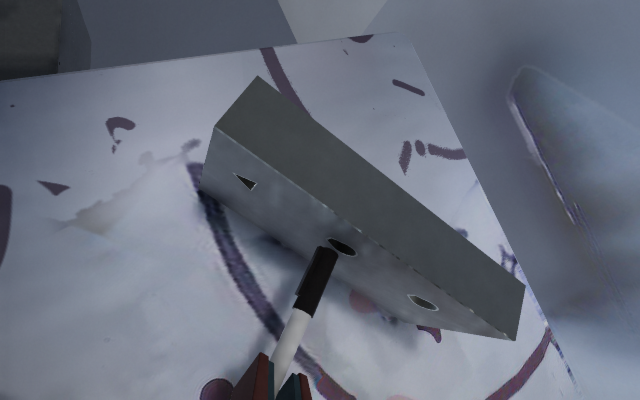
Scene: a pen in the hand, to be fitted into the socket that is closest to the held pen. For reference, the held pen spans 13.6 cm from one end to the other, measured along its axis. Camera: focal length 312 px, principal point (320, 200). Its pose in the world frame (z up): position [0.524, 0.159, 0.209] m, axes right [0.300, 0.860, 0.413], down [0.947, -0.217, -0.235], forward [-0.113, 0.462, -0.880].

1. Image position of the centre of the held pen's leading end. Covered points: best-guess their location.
(328, 250)

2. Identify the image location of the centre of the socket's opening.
(341, 247)

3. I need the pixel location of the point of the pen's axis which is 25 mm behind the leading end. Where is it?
(308, 294)

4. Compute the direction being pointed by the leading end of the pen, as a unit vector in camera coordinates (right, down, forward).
[0.41, -0.77, 0.49]

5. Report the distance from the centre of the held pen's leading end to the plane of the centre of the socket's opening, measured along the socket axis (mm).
5.5 mm

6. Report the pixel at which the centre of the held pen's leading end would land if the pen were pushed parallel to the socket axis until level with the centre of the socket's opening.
(333, 241)

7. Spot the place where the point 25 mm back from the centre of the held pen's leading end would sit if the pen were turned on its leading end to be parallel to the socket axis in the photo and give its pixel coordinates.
(306, 294)

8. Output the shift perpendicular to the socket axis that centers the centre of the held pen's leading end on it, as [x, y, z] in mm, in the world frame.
[4.3, 3.8, -0.1]

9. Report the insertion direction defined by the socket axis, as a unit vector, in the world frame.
[-0.66, 0.75, 0.00]

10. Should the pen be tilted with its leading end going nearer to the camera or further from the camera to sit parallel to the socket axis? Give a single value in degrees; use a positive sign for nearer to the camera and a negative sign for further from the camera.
+4

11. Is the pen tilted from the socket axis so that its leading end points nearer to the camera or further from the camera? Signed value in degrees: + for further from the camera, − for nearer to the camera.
+4

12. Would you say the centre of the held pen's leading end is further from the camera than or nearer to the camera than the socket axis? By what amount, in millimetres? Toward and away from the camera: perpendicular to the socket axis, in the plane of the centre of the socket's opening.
Nearer, 2.2 mm

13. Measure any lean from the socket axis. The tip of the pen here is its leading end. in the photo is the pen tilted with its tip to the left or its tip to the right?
left

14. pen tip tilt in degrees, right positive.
-2
